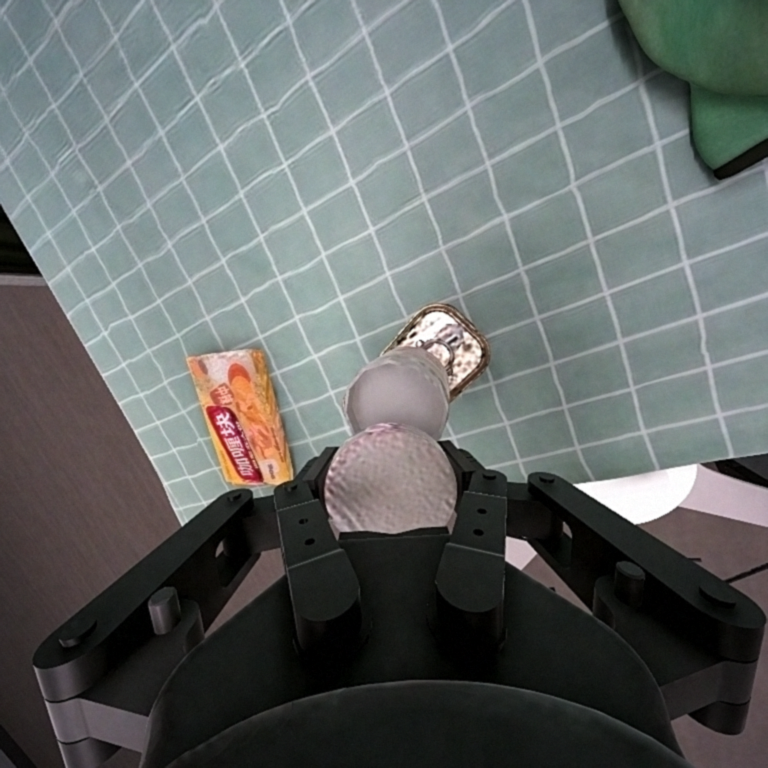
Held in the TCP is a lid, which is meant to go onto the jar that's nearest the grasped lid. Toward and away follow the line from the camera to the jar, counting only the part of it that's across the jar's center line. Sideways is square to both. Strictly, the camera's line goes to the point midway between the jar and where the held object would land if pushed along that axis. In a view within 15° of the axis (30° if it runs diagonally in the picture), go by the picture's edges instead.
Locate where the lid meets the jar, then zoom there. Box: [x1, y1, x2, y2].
[210, 290, 550, 630]
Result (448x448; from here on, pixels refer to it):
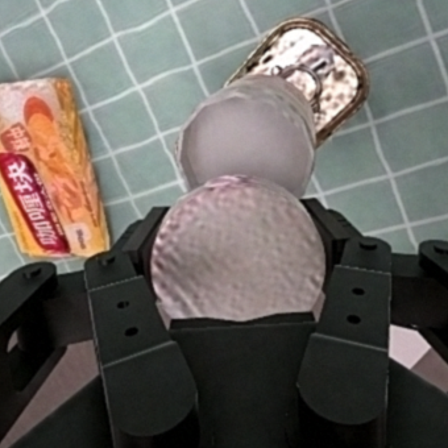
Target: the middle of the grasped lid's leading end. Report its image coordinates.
(237, 252)
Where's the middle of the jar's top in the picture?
(241, 161)
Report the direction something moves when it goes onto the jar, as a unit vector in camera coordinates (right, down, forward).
[0.24, -0.27, 0.93]
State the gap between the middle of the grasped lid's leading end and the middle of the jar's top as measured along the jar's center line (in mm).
13.1 mm
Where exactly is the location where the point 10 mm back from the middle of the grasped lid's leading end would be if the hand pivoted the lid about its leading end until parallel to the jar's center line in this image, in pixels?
(230, 270)
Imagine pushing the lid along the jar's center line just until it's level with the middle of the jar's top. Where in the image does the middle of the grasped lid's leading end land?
(245, 231)
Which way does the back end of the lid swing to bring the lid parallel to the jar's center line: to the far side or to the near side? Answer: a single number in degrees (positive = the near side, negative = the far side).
-11.0
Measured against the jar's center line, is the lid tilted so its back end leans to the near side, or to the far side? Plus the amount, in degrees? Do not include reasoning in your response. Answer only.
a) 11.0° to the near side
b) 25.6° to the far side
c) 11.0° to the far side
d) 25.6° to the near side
a
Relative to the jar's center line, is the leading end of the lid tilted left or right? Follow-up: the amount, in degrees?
Left, 11.3°
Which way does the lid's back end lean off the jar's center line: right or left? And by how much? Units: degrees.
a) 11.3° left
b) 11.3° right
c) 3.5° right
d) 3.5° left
b
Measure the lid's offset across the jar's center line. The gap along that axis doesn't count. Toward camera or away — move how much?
25.1 mm toward the camera.
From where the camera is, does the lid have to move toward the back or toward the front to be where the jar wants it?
front
